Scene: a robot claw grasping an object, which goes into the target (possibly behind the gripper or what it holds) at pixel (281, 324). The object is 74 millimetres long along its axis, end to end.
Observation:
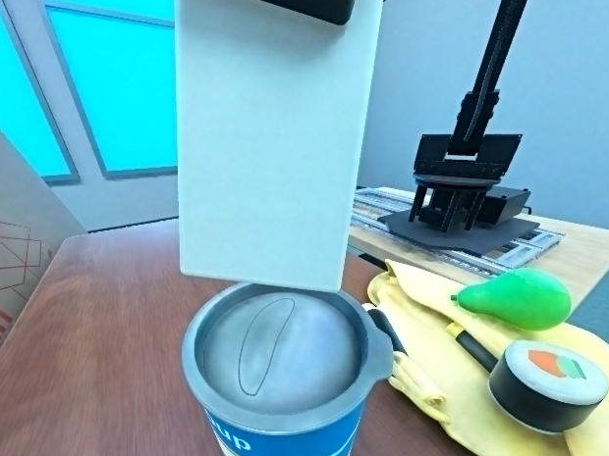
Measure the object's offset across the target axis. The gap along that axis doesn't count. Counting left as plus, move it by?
-3 mm
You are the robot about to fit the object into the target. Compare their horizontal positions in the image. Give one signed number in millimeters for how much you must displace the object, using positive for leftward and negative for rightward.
-3 mm
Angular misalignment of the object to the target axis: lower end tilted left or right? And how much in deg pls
Left, 7 degrees
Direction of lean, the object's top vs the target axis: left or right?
Right
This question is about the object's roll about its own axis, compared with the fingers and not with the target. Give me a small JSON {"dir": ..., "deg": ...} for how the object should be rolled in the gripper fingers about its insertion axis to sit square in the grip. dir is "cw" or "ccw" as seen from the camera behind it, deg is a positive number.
{"dir": "ccw", "deg": 2}
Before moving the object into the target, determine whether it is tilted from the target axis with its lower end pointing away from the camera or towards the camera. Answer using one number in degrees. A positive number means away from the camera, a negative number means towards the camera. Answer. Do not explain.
1
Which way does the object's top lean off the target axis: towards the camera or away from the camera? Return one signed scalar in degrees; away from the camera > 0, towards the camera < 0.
-1
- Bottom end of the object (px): (268, 251)
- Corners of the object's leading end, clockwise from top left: (224, 223), (325, 235), (340, 296), (178, 277)
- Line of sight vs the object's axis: 62 degrees
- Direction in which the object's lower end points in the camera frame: [-0.09, 0.86, 0.49]
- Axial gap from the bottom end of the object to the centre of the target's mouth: 29 mm
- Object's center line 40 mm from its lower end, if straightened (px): (258, 77)
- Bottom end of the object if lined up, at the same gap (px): (278, 250)
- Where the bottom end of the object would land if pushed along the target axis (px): (272, 325)
